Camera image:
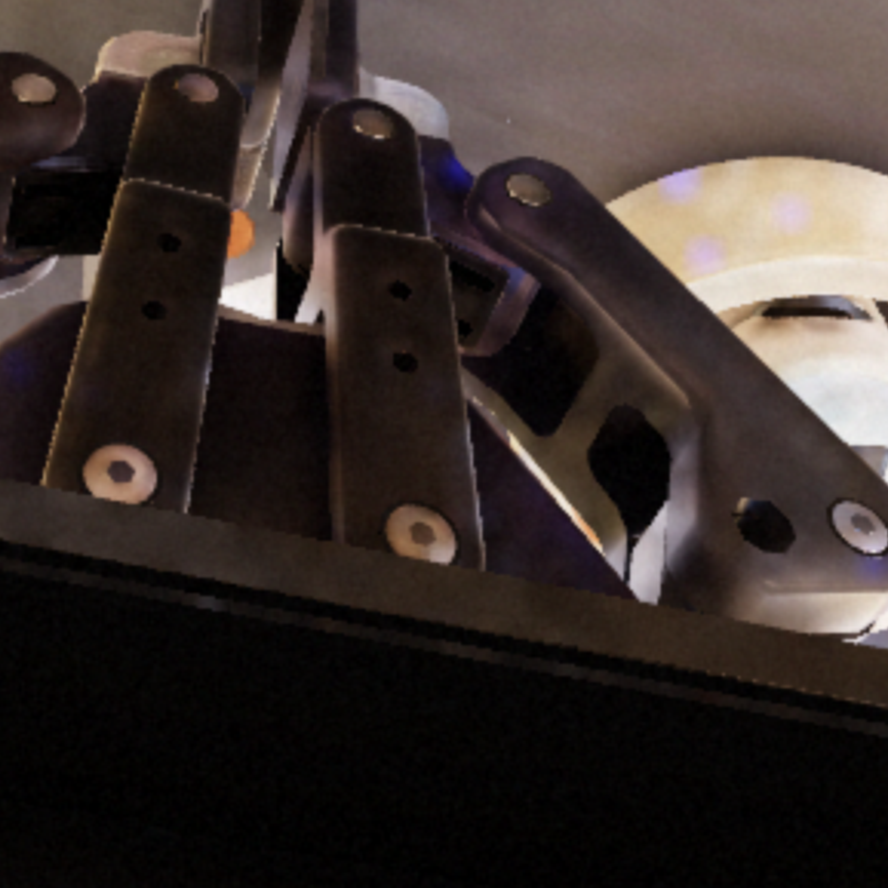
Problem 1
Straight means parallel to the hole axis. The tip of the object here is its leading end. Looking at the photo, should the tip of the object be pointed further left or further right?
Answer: It should be pointed further right.
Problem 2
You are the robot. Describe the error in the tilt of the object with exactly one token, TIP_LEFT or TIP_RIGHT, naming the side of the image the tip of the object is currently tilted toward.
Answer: TIP_LEFT
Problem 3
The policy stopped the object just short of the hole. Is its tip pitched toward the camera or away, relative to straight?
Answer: Its tip is pitched toward the camera.
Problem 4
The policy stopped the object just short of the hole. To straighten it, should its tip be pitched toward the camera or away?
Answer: Its tip should be pitched away from the camera.
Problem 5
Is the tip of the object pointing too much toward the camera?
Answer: Yes
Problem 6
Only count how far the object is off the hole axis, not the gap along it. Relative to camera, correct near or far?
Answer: Near
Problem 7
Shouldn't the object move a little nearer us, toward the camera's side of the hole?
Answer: Yes
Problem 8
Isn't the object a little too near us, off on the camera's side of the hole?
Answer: No
